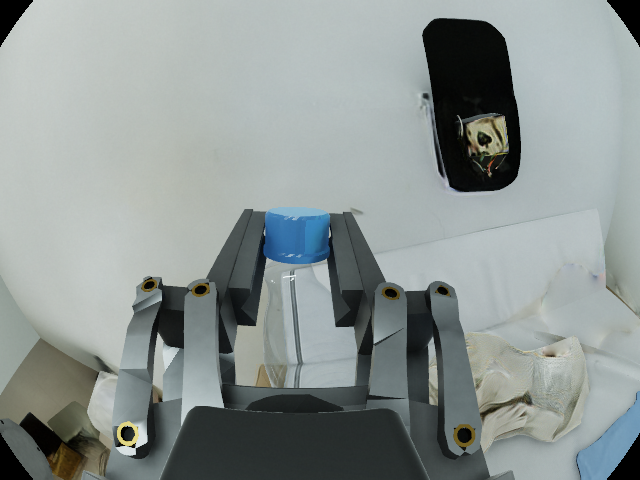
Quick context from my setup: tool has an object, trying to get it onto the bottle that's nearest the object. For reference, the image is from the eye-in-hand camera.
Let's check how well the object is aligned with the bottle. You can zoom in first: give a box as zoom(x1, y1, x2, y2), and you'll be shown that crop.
zoom(240, 200, 360, 320)
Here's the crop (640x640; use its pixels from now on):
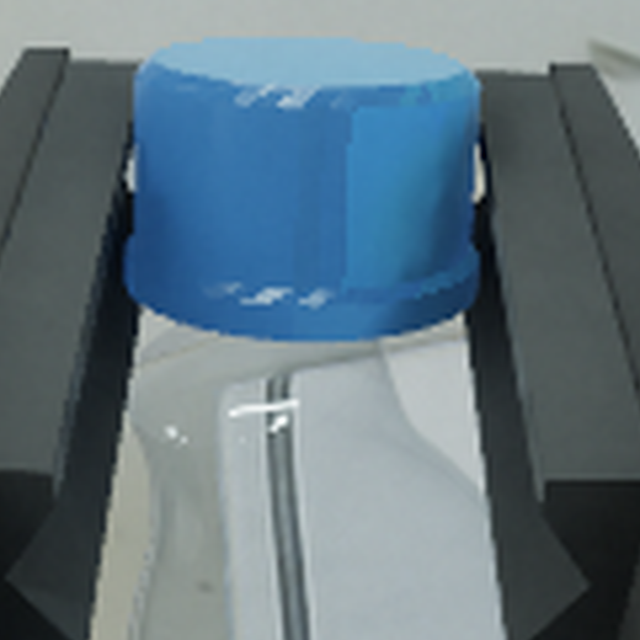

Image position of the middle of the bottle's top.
[249, 358]

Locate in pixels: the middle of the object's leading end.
[301, 280]

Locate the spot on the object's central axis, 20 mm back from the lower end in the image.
[308, 68]

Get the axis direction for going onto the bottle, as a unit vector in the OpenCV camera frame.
[0.20, 0.87, 0.45]

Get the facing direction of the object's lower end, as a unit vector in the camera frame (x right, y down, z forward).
[-0.05, 0.96, 0.26]

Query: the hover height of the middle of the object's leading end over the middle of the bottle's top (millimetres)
8.1 mm

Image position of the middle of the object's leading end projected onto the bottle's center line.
[227, 288]

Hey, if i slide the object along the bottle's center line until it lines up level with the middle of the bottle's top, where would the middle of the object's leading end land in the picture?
[321, 352]

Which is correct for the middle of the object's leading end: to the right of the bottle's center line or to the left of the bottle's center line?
right

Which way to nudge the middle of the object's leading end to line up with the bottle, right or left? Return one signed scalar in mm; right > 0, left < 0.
-6.9

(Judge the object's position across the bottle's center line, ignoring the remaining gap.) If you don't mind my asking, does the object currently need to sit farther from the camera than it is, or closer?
farther

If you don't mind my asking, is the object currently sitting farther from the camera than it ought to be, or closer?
closer

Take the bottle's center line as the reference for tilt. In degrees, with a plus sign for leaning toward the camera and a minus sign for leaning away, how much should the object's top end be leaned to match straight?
+8°

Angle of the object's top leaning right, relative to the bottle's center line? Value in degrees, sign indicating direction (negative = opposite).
17

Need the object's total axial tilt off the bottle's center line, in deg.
19°
